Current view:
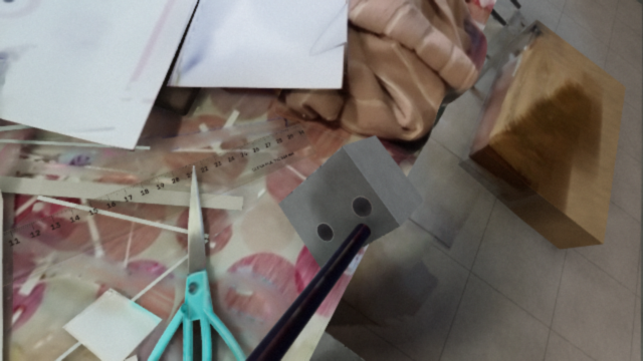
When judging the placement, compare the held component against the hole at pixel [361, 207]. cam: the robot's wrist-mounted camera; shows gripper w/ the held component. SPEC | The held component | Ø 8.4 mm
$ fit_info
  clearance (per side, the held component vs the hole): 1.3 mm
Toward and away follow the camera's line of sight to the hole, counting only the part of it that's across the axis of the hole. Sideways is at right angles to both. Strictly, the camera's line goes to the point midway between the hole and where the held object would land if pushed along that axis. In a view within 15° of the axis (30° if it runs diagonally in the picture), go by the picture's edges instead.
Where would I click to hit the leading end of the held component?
(363, 230)

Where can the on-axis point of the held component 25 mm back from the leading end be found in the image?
(342, 257)

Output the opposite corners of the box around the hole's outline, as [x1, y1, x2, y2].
[352, 196, 371, 217]

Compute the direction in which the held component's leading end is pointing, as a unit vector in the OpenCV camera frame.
[0.48, -0.35, 0.80]

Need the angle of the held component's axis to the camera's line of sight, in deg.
37

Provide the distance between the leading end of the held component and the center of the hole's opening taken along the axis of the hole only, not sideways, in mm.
5

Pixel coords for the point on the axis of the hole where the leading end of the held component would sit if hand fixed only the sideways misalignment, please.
(357, 210)

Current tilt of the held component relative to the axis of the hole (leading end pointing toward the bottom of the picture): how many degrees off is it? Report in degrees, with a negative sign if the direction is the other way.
-7

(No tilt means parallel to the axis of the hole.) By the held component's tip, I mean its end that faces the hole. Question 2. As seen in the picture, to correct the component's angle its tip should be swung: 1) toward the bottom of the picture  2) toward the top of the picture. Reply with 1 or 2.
1

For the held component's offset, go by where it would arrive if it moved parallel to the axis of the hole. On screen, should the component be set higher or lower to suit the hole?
higher

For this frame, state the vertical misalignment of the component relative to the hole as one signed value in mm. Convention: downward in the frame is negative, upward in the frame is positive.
-10 mm
